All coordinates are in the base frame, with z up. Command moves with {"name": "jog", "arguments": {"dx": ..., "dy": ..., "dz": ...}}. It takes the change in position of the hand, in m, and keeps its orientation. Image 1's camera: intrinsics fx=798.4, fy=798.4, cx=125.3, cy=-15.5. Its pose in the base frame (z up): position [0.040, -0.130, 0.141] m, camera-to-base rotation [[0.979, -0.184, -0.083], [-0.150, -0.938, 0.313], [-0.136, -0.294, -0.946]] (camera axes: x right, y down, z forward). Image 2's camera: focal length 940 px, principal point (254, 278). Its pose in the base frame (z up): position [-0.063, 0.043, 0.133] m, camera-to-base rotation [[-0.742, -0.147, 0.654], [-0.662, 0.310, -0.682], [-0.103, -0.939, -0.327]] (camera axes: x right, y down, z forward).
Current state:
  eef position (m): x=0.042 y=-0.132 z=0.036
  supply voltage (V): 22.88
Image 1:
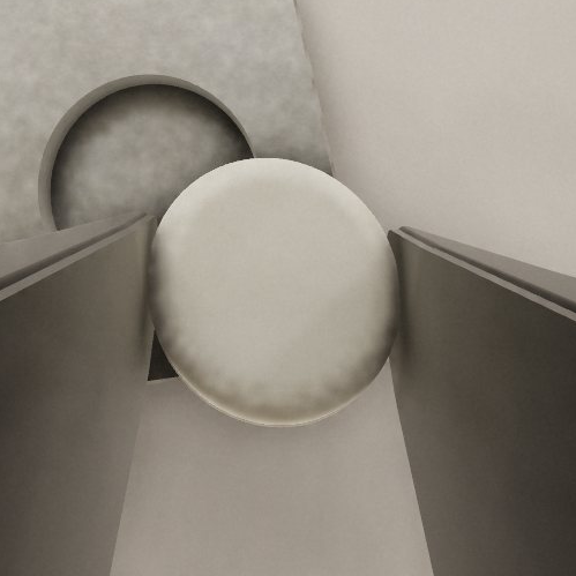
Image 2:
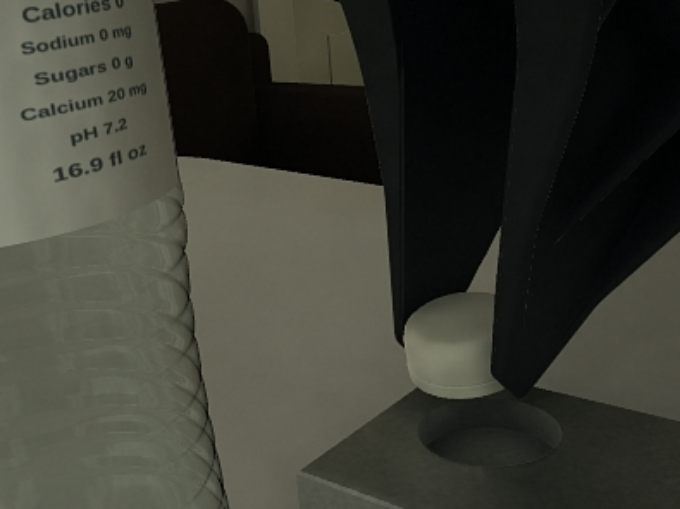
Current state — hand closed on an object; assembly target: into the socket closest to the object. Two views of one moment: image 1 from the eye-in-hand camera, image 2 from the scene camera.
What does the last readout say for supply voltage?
22.88 V

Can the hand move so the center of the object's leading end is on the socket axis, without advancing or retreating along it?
{"name": "jog", "arguments": {"dx": -0.013, "dy": 0.015, "dz": 0.000}}

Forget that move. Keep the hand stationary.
{"name": "jog", "arguments": {"dx": 0.000, "dy": 0.000, "dz": 0.000}}
